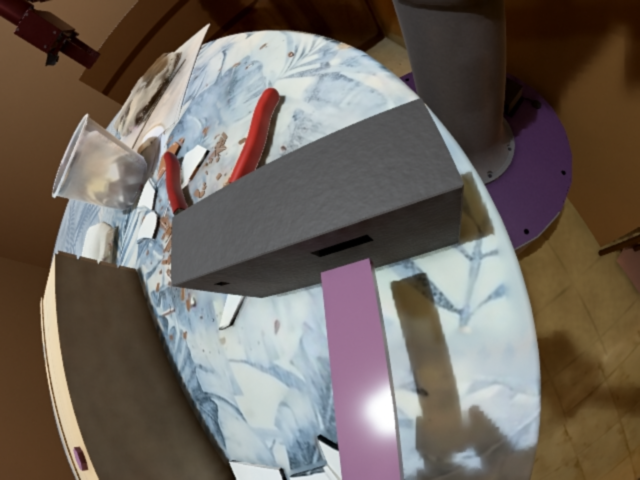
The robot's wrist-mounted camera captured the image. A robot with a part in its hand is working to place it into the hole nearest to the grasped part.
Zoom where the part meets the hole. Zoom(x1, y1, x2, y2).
zoom(160, 160, 460, 460)
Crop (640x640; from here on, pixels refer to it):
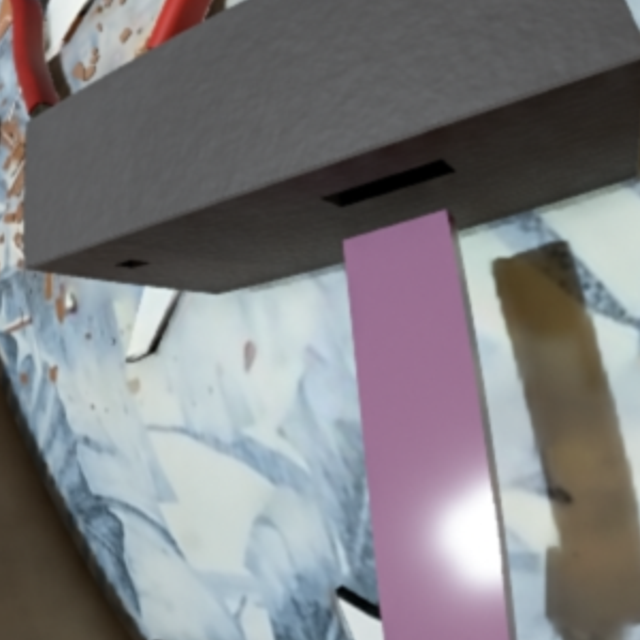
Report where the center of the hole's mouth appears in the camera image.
(388, 184)
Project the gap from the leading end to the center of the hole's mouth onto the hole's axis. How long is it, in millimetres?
9 mm
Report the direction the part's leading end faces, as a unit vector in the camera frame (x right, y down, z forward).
[-0.09, -0.86, 0.50]
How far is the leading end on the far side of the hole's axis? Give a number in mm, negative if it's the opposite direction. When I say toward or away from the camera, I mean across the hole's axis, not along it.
0
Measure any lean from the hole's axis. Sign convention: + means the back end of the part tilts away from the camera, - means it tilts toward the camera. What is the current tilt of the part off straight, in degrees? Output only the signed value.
-10
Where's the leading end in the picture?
(398, 230)
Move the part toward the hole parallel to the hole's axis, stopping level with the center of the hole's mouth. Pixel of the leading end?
(389, 183)
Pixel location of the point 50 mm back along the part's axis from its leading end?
(436, 523)
